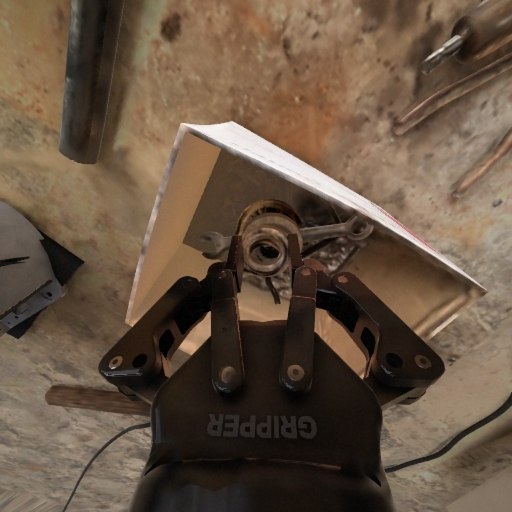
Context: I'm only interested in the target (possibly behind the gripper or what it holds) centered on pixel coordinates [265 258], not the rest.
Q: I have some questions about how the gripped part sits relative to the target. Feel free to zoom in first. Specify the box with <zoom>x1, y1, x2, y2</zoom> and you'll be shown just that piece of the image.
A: <zoom>210, 160, 340, 290</zoom>
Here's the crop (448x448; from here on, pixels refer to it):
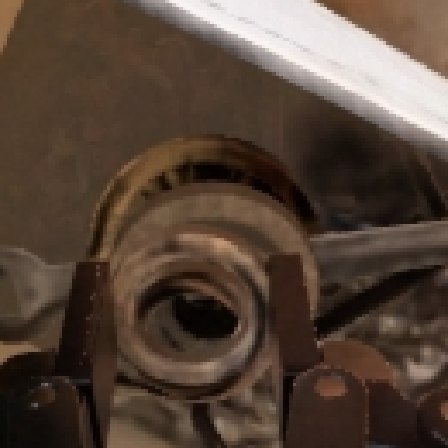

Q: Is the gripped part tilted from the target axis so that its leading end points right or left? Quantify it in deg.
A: 0°

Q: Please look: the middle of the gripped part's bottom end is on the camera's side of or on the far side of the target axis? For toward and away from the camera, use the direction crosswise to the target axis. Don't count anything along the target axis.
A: camera's side

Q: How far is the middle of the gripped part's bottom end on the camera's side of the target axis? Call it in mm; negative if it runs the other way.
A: 19.1
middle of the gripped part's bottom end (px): [191, 301]
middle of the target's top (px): [191, 339]
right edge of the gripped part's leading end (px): [274, 303]
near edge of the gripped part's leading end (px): [192, 223]
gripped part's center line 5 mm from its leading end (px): [191, 312]
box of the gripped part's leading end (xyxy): [109, 224, 274, 372]
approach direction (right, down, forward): [0.04, -0.50, 0.87]
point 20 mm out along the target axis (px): [191, 384]
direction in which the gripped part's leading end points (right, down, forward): [0.05, -0.48, 0.88]
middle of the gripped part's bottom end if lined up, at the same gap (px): [191, 375]
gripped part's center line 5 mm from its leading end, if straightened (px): [191, 312]
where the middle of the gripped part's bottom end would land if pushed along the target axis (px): [192, 269]
